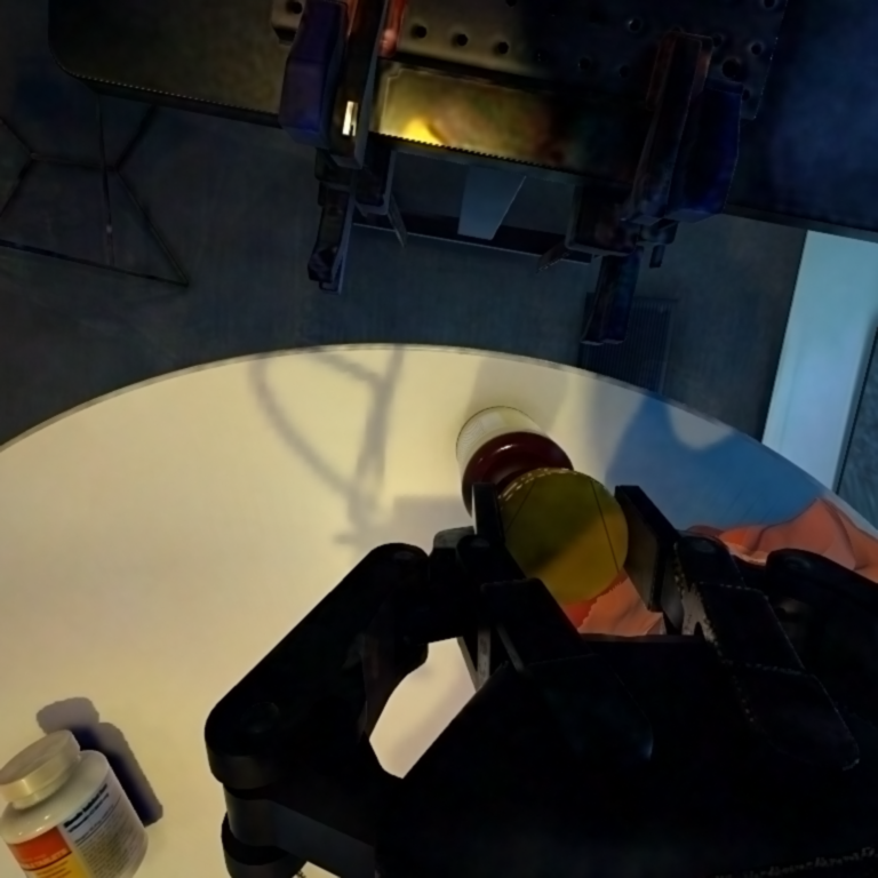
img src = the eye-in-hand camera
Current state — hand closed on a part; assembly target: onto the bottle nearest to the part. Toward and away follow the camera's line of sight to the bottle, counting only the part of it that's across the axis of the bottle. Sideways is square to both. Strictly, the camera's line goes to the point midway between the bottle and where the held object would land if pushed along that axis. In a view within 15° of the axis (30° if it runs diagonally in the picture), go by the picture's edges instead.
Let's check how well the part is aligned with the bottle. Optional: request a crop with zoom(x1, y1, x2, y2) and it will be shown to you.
zoom(440, 420, 710, 690)
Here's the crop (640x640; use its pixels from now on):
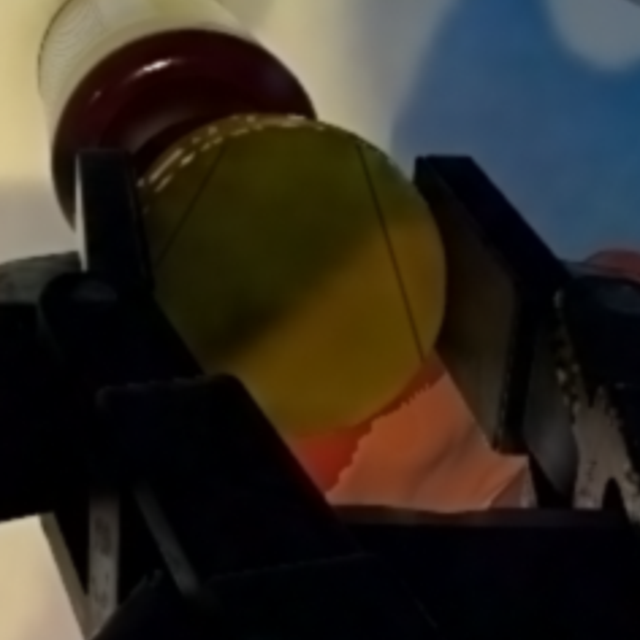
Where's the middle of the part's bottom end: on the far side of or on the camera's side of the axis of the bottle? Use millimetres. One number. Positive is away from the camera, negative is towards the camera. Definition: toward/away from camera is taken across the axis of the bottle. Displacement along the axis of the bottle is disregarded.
-3.0
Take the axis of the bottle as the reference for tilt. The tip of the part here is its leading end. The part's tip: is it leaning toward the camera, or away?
away
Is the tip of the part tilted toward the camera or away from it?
away
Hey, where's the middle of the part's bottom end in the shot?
(263,257)
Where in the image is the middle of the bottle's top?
(213,213)
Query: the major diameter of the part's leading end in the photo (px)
294 px
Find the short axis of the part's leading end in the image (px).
287 px
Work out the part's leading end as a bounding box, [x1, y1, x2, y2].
[117, 112, 410, 401]
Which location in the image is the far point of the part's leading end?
(332,383)
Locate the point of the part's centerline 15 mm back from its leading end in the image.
(288,283)
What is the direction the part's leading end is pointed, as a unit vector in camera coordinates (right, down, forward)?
[0.01, -0.04, 1.00]
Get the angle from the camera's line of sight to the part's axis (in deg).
17°
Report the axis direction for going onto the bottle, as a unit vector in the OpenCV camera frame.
[0.00, -0.21, 0.98]
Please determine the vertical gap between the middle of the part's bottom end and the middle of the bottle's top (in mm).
29.2 mm
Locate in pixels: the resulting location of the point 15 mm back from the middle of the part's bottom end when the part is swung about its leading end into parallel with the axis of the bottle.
(289,303)
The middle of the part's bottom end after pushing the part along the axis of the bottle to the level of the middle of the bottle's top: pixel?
(224,188)
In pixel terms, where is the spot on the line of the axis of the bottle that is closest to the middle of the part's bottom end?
(250,287)
